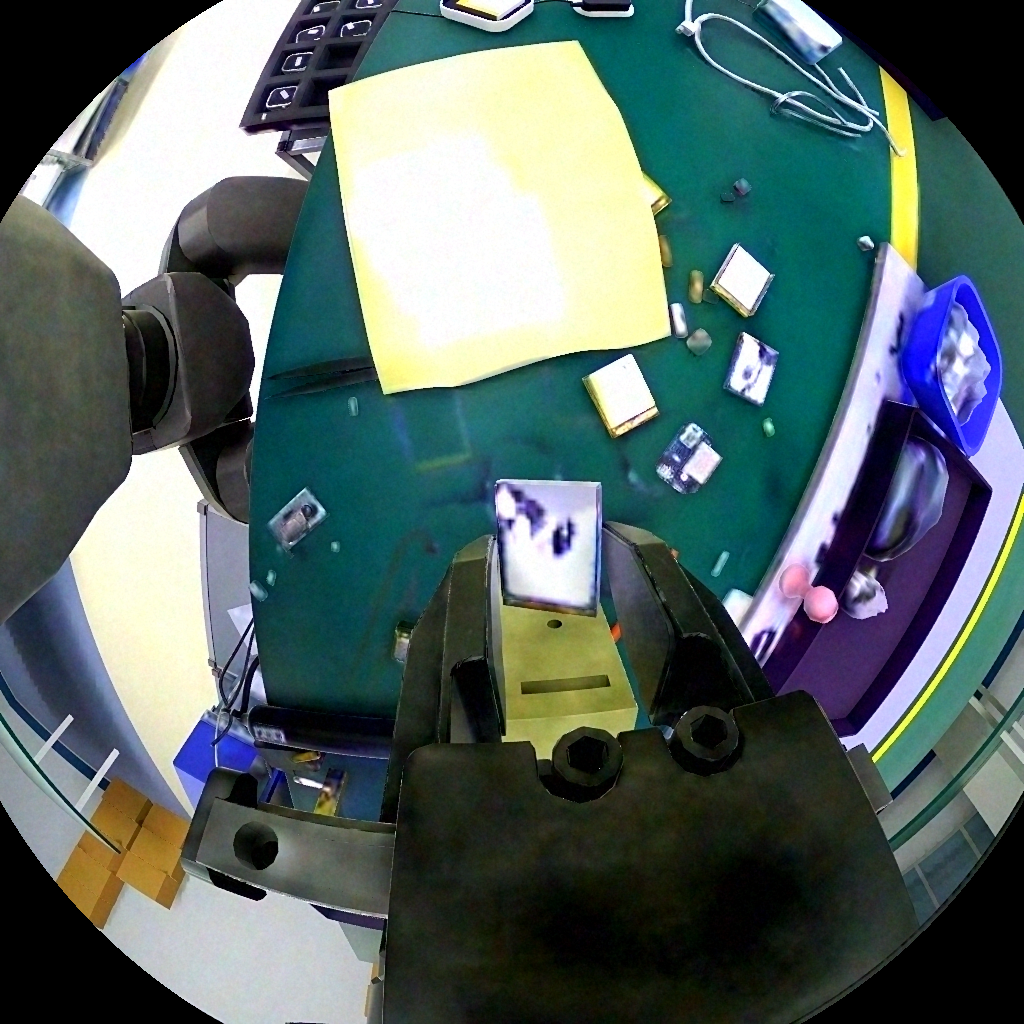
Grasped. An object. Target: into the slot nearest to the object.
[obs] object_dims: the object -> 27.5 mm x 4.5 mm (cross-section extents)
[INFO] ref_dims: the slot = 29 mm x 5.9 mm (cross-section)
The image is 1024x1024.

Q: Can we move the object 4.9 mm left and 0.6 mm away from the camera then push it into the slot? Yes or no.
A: No. That move goes the wrong way. Tilt the object's tail end 6° toward the camera, pivoting on its leading end. Turn it 23° counterclockwise, as seen from its tail end. Move the object 4.9 mm right and 0.6 mm away from the camera. Then push it straight in.
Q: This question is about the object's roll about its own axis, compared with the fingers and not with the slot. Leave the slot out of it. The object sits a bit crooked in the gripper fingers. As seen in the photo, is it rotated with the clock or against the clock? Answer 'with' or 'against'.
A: with
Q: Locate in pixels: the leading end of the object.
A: (549, 608)
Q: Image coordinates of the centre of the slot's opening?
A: (565, 684)
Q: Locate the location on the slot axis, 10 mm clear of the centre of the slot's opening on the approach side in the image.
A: (566, 662)
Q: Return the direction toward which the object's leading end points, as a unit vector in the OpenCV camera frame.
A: [0.05, 0.97, 0.25]
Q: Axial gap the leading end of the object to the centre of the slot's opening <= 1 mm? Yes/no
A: No
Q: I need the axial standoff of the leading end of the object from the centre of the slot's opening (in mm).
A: 31.2 mm
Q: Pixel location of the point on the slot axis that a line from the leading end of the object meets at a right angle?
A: (567, 607)
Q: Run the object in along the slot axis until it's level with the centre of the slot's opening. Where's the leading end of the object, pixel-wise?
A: (550, 686)
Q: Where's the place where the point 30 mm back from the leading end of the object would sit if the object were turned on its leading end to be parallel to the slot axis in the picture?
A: (547, 508)
